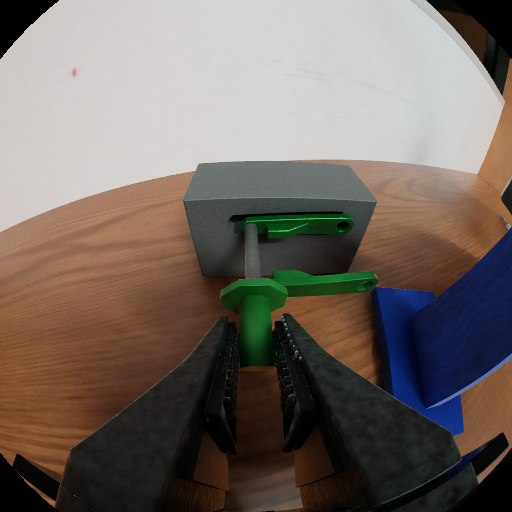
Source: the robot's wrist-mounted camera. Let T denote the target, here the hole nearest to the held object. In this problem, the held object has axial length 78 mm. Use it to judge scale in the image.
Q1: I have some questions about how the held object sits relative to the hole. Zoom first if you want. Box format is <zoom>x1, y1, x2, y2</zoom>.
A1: <zoom>200, 130, 440, 370</zoom>
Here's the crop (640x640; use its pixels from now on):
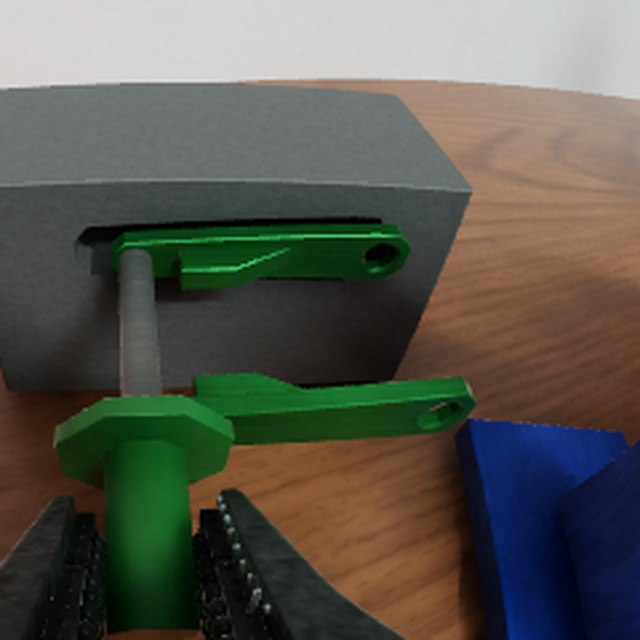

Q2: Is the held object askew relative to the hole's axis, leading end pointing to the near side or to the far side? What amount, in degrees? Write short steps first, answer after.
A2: If it were straight, the held object would be seen about 40° from end-on
It's seen about 45° from end-on
Its rear end leans 45 - 40 = 5° to the far side, so its leading end points to the near side
Final answer: near side, 5°
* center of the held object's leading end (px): (265, 245)
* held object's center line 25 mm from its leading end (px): (287, 335)
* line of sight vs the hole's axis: 40°
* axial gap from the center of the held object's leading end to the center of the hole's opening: 1.3 mm
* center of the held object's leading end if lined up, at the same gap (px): (238, 253)
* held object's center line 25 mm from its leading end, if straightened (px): (287, 328)
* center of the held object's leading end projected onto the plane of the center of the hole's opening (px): (264, 242)
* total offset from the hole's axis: 6.1 mm
